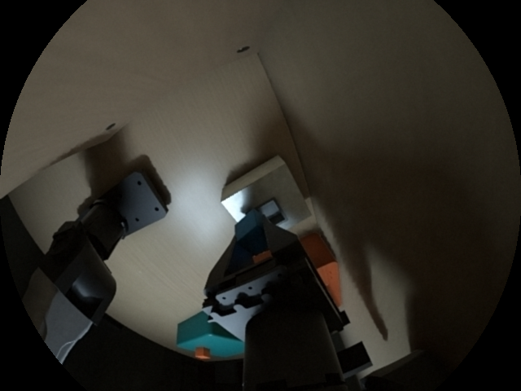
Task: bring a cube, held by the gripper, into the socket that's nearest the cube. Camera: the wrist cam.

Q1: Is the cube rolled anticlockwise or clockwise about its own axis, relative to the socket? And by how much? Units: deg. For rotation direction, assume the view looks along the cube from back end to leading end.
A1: Anticlockwise, 13.7 degrees
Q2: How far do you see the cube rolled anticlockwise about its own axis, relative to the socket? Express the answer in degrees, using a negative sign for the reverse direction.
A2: 13.7
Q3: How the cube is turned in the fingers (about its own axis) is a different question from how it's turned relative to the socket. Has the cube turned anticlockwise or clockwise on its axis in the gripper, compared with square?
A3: Anticlockwise
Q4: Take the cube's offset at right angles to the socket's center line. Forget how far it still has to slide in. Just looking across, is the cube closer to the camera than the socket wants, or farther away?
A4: closer
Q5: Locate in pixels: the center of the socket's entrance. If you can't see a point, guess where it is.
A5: (267, 216)
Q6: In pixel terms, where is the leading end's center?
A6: (253, 224)
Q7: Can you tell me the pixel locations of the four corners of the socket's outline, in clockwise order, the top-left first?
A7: (248, 214), (273, 200), (285, 219), (262, 232)
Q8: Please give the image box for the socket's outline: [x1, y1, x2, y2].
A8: [248, 200, 285, 232]
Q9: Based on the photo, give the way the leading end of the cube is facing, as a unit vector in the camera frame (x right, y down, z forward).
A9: [-0.14, -0.46, 0.87]
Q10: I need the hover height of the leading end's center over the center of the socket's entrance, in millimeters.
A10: 14.7 mm
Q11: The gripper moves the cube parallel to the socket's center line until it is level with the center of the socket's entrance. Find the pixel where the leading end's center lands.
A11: (252, 216)
